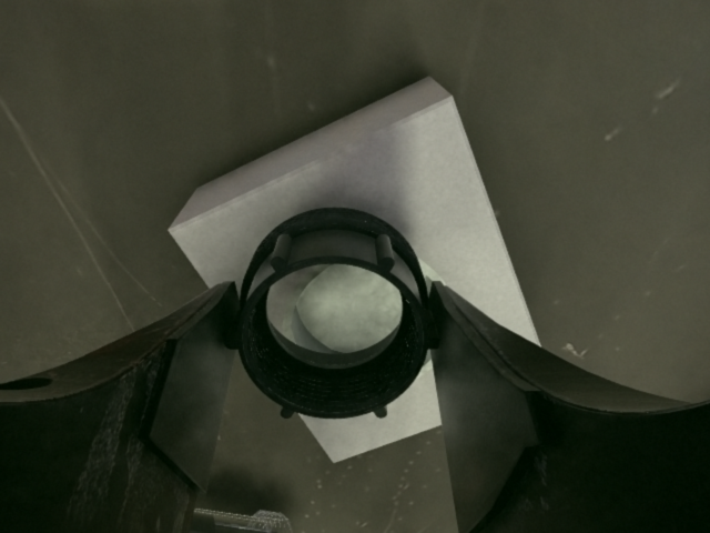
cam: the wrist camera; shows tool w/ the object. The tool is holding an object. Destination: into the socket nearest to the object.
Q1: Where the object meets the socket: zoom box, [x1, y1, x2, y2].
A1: [160, 40, 580, 460]
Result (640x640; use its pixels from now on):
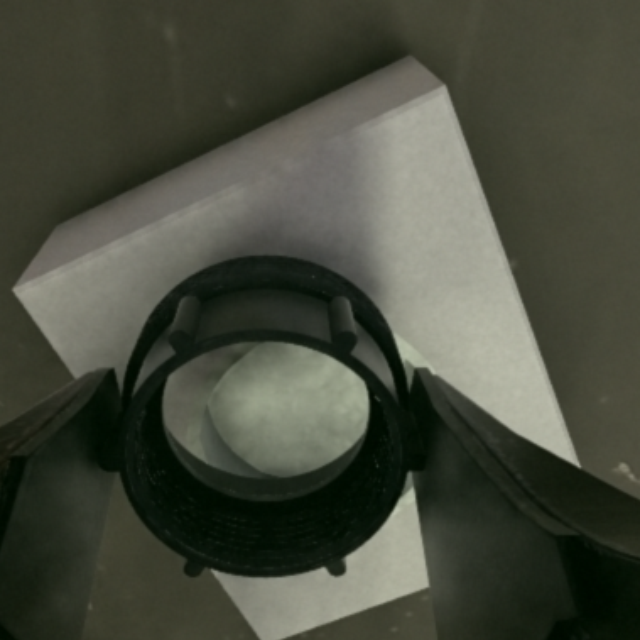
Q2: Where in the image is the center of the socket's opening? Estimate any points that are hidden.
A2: (320, 436)
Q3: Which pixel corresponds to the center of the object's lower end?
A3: (268, 381)
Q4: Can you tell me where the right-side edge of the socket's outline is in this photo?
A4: (440, 428)
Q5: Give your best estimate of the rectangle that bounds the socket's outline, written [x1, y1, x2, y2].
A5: [199, 330, 440, 527]
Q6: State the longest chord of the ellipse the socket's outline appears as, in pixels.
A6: 241
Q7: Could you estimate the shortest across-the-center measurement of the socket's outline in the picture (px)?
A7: 194
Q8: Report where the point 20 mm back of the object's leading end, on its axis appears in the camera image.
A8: (267, 429)
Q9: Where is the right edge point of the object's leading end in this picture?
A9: (400, 373)
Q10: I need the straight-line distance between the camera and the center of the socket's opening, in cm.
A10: 19.0 cm
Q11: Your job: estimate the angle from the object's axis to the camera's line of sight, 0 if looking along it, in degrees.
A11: 27.1
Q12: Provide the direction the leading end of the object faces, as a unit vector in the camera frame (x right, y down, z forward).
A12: [-0.02, -0.41, 0.91]
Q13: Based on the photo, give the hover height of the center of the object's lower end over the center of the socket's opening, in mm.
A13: 15
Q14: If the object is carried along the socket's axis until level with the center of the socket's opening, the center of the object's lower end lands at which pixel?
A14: (268, 348)
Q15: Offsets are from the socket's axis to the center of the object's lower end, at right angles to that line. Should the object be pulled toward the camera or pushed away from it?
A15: pushed
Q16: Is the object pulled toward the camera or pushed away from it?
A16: pulled
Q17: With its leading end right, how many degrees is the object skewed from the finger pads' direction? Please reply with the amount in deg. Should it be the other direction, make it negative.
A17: -0.4
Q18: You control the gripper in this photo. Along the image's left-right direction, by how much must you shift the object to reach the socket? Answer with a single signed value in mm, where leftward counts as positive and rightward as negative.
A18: -11 mm
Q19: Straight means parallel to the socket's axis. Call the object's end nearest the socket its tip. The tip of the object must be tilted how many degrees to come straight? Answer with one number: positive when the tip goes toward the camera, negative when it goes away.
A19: +4.1°
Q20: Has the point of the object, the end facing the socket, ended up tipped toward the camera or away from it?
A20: Away from it
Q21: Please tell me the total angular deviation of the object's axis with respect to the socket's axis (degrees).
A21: 4.2
